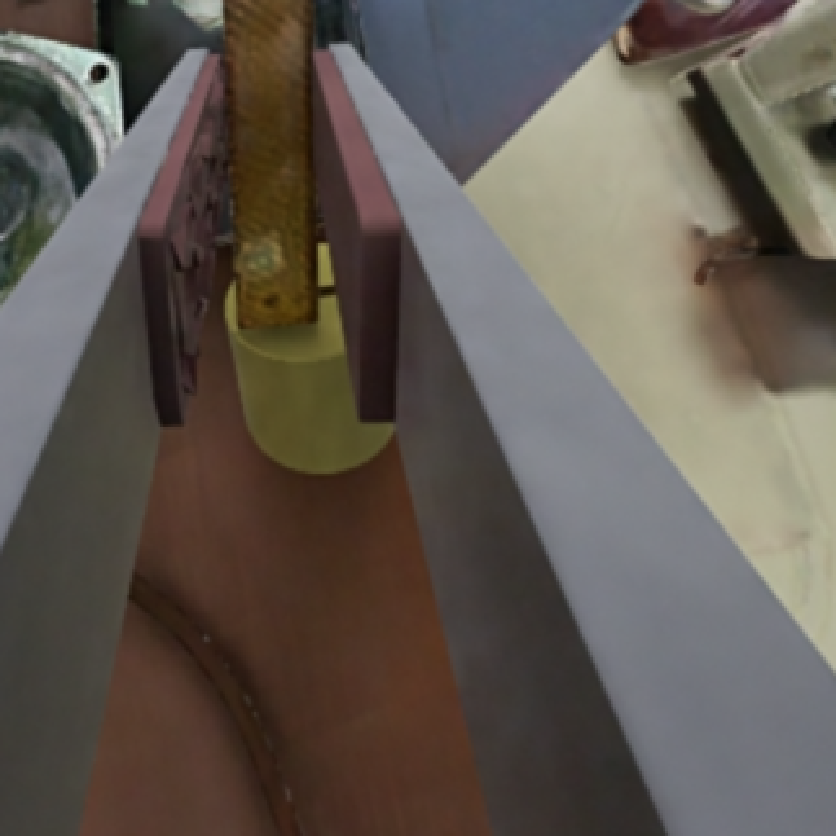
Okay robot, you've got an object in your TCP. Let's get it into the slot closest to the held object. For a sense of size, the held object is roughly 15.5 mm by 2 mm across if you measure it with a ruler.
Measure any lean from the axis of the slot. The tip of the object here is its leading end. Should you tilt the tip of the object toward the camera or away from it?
away
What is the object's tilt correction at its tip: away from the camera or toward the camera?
The tip needs 3° away from the camera.
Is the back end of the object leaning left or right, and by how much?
Right, 6°
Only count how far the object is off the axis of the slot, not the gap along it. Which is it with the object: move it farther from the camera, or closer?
Move it farther from the camera, 9.0 mm.
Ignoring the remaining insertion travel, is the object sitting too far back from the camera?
No.
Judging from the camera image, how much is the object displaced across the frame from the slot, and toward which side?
6.5 mm toward the left
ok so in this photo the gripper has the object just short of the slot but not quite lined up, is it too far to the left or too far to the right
too far to the left
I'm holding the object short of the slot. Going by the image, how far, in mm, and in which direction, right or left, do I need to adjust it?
6.5 mm, right
